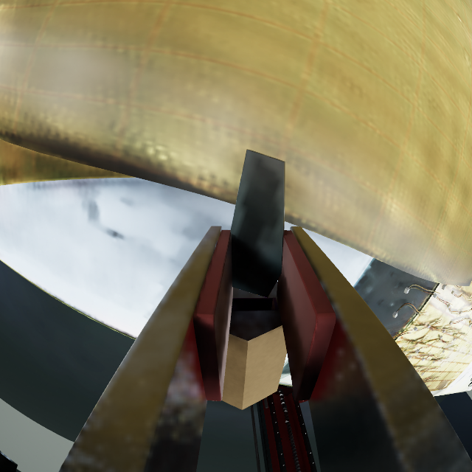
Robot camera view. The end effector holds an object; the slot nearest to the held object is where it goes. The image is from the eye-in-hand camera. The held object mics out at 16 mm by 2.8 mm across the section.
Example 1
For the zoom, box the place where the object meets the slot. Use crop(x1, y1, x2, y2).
crop(140, 80, 390, 330)
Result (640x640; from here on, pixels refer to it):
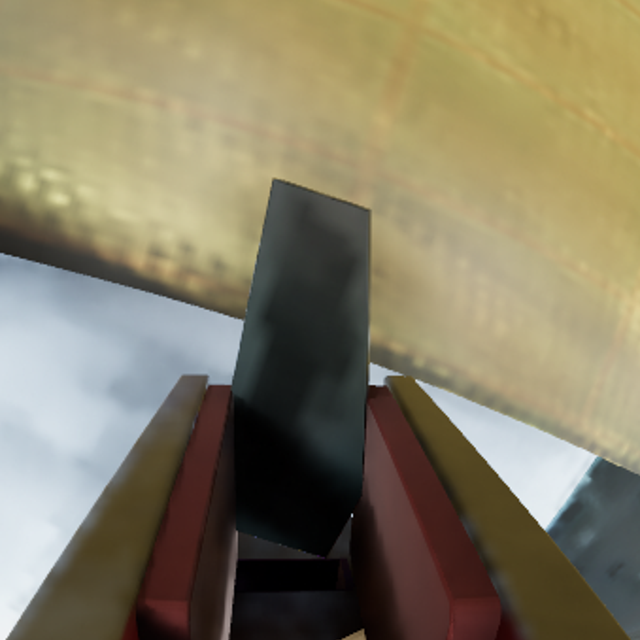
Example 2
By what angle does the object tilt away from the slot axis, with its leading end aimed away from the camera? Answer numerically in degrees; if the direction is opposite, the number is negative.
-0.3
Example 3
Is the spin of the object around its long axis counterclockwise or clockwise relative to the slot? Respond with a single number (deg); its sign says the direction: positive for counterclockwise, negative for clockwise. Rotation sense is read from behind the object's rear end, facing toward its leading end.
-17.4
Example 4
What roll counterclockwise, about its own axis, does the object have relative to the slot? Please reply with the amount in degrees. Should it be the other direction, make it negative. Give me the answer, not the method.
-17.4
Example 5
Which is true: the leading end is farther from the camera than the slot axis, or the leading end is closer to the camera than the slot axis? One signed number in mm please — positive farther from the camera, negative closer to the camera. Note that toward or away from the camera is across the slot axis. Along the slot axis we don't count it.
-0.1
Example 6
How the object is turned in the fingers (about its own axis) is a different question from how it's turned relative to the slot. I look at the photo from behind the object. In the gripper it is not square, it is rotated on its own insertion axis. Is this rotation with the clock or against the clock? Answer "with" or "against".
with
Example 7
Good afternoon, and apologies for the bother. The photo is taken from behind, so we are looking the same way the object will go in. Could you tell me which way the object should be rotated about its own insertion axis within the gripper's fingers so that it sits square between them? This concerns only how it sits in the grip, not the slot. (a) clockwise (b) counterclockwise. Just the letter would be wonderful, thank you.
b
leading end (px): (292, 548)
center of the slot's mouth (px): (268, 574)
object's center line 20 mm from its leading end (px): (302, 398)
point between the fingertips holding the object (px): (295, 472)
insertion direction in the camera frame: [-0.02, 0.93, 0.36]
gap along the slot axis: 4.5 mm
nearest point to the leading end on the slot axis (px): (269, 546)
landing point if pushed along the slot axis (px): (290, 576)
